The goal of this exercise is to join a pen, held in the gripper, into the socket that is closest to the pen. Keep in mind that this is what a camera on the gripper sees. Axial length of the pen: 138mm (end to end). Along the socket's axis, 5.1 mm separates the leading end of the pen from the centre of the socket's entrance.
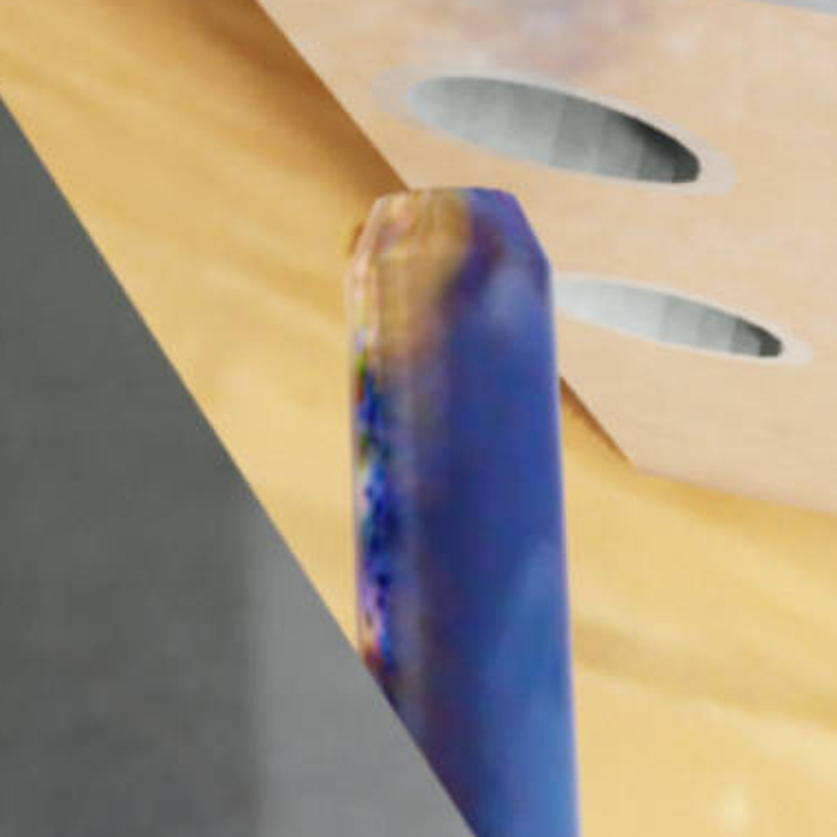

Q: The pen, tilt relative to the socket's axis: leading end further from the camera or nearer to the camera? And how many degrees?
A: nearer, 5 deg

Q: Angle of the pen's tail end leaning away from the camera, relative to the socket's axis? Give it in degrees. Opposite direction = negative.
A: 5

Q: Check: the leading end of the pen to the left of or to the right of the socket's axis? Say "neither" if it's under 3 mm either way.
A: left

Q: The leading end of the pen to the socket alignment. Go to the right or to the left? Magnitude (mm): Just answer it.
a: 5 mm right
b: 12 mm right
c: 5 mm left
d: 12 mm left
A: a

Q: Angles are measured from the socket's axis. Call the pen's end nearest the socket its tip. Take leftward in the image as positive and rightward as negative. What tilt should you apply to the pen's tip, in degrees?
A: -16°

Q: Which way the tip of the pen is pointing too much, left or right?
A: It points too much to the left.

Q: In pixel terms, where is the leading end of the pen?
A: (446, 196)

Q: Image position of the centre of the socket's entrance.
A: (554, 133)

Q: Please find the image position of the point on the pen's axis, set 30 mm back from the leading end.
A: (465, 728)

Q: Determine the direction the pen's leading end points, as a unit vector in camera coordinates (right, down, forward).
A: [-0.04, -0.99, 0.12]

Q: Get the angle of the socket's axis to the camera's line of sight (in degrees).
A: 76 deg

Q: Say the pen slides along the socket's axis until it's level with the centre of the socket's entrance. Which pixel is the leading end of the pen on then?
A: (468, 113)

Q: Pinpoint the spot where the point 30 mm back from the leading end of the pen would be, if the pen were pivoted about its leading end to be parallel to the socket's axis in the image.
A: (311, 711)
